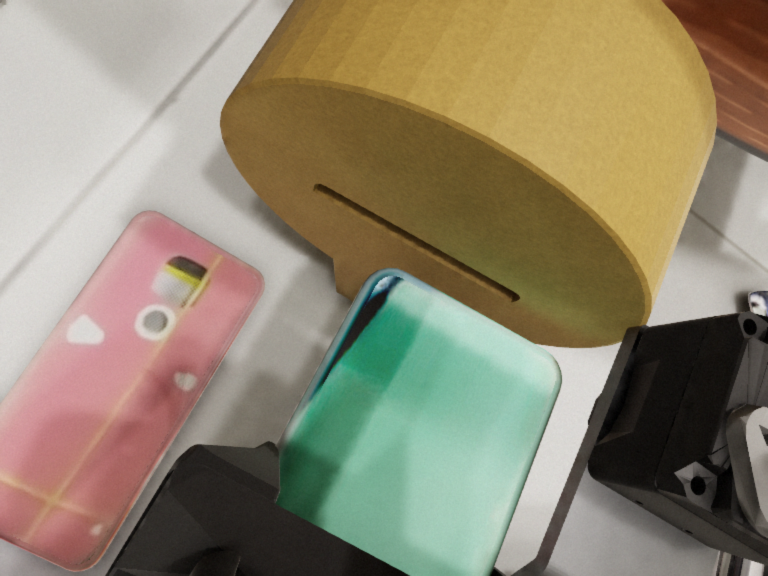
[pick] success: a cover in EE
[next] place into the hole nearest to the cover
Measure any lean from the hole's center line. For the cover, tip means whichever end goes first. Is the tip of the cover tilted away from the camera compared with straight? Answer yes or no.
yes
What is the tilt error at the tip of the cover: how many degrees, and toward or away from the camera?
4° away from the camera
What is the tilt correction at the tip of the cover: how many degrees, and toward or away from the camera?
4° toward the camera
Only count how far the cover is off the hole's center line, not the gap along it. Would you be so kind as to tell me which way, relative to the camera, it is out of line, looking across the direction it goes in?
Away from the camera
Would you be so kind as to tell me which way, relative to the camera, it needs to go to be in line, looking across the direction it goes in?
Toward the camera
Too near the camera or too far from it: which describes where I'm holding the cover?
Too far from it.
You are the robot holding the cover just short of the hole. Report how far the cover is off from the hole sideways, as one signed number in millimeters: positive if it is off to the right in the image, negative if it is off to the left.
+28.3 mm
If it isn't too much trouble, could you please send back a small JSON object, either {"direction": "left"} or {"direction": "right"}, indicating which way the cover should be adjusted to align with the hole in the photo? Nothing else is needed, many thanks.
{"direction": "left"}
